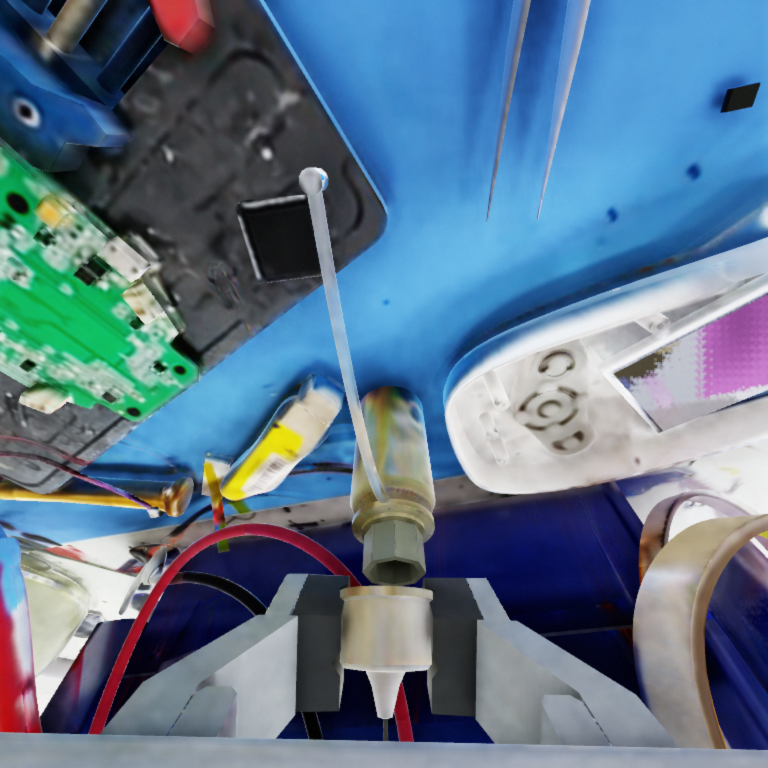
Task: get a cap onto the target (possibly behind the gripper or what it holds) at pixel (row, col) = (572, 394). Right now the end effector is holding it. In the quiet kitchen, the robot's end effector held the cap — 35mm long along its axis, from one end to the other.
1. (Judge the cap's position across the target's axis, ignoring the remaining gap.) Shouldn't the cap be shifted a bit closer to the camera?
Yes

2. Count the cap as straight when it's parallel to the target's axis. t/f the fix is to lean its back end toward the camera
true

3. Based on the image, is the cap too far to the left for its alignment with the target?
Yes

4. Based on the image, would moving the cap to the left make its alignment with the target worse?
Yes

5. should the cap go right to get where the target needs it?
yes
